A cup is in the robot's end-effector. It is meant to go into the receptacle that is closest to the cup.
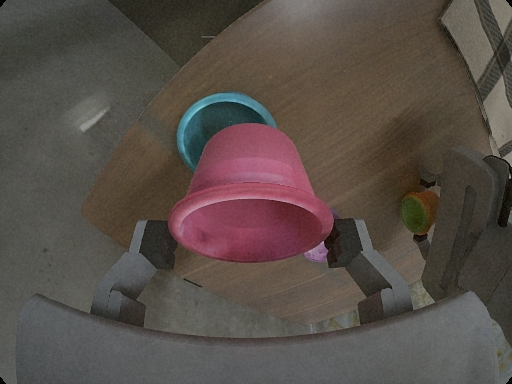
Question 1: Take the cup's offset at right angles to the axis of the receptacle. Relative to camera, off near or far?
Near
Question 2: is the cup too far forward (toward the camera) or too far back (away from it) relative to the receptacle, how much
too far forward, 10.8 mm
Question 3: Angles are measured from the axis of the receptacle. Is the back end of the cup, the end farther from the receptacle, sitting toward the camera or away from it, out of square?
Away from it
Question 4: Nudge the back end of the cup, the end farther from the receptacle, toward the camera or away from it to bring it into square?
Toward the camera
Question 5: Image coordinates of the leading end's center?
(250, 160)
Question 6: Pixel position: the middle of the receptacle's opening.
(227, 144)
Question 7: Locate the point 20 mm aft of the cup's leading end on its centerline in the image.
(250, 189)
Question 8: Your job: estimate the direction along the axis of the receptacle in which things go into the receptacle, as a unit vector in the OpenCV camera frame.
[-0.04, -0.65, 0.76]
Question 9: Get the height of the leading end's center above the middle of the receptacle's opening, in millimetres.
36.6
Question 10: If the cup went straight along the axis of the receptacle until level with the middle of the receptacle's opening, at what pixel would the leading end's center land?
(249, 132)
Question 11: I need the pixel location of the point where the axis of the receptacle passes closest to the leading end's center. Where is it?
(222, 174)
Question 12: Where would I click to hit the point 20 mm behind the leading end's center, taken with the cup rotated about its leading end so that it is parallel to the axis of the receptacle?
(250, 183)
